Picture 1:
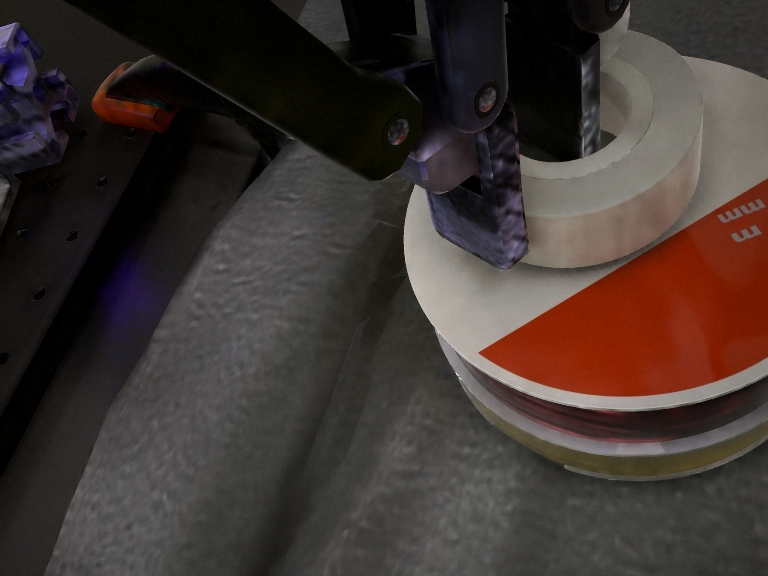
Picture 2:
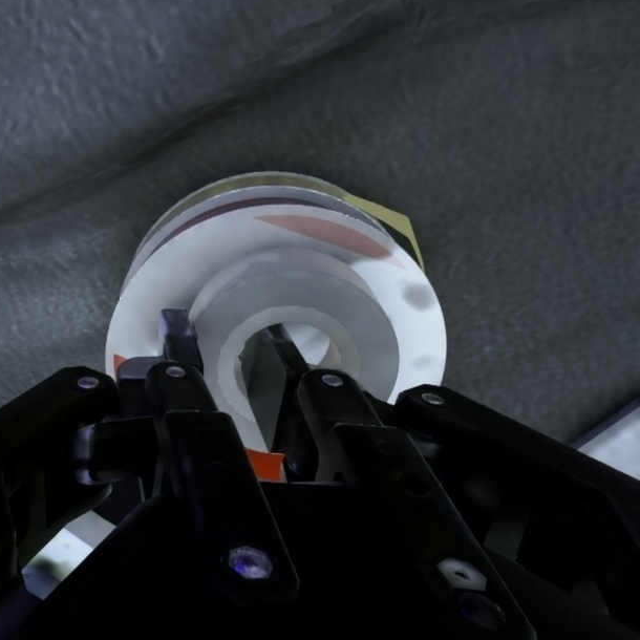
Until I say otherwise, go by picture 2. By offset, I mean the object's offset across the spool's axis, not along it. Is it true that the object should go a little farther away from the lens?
Yes
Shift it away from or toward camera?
Away
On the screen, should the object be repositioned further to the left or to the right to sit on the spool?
It should be repositioned further to the left.
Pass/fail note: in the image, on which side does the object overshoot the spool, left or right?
Right
